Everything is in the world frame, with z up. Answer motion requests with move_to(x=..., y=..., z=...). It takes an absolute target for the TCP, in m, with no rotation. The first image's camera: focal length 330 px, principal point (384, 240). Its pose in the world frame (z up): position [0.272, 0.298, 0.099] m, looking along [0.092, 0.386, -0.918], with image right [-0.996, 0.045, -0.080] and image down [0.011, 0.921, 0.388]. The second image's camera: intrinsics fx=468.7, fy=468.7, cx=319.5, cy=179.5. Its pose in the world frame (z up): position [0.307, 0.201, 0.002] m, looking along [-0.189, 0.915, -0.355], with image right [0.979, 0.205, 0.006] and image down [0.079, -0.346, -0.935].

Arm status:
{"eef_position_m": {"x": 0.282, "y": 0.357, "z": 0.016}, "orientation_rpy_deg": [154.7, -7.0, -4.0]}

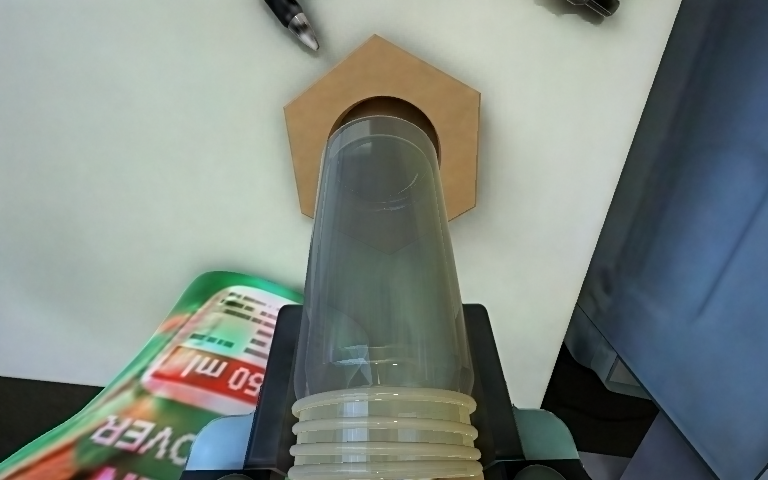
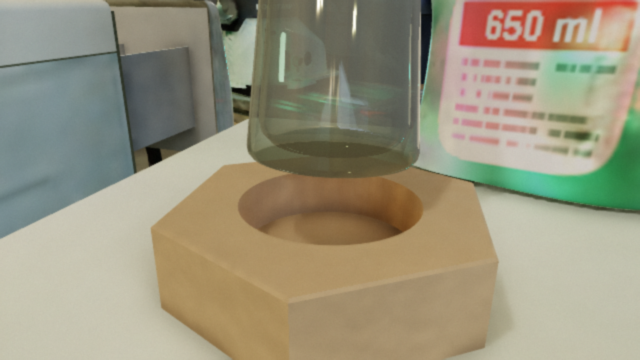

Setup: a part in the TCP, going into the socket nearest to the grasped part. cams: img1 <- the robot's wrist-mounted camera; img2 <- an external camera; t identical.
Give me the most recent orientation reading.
[154.7, -7.0, -4.0]

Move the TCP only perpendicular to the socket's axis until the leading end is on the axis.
move_to(x=0.282, y=0.357, z=0.016)

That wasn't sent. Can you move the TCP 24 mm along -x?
move_to(x=0.258, y=0.357, z=0.016)
